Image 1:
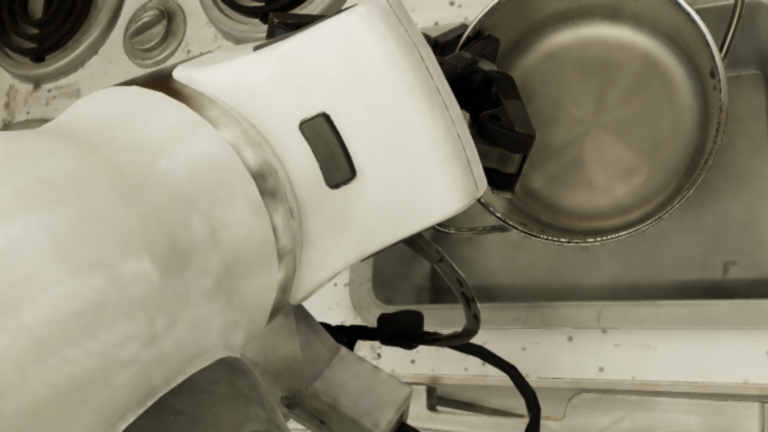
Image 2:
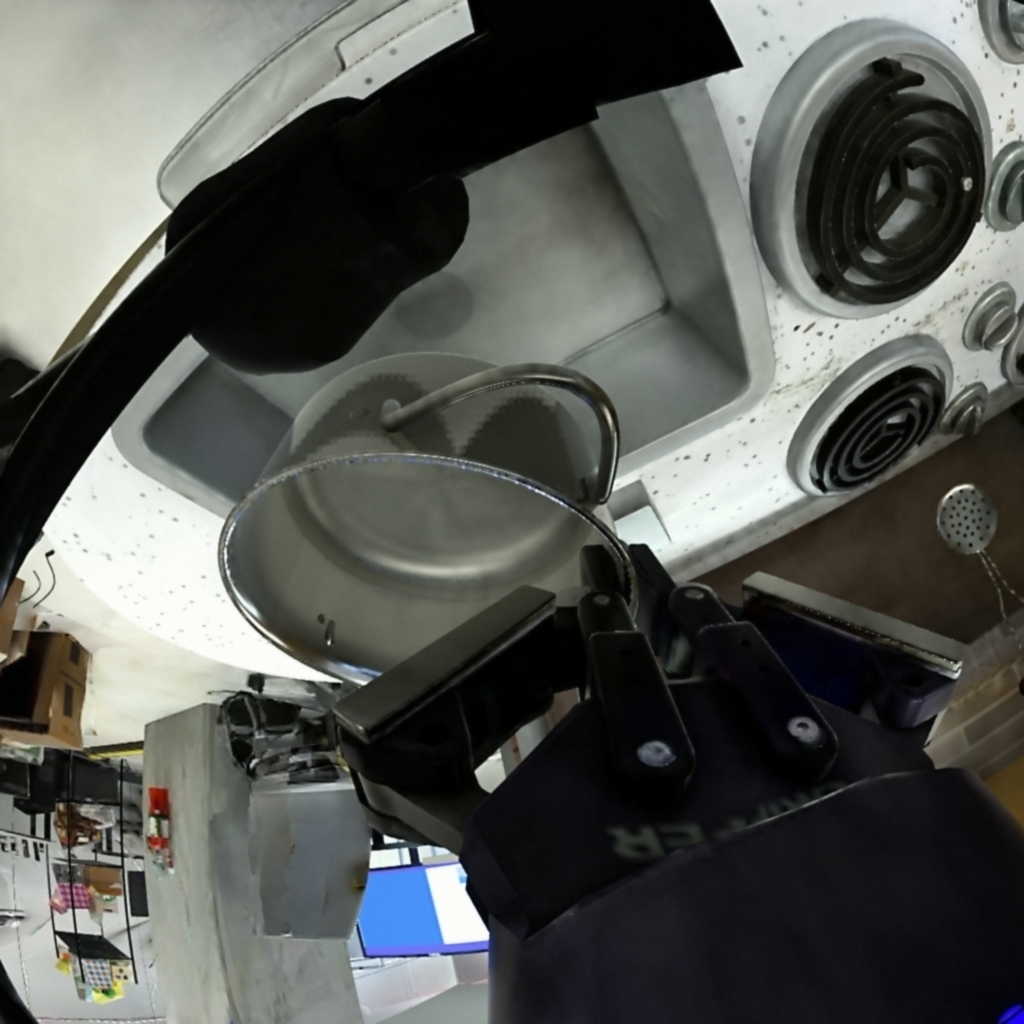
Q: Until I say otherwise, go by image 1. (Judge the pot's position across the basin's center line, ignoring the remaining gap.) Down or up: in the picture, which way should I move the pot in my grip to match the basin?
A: down

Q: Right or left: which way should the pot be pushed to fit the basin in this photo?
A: It should be pushed to the left.

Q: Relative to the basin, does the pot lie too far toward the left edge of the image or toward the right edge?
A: It lies too far toward the right edge.

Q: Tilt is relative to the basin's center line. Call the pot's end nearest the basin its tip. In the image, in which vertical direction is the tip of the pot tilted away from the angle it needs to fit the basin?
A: Up

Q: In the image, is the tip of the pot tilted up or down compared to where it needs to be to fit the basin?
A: up

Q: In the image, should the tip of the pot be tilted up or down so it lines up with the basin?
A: down

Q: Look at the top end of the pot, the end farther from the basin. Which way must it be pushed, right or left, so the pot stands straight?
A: Left

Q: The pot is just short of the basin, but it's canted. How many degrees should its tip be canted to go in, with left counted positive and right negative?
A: -5.2°
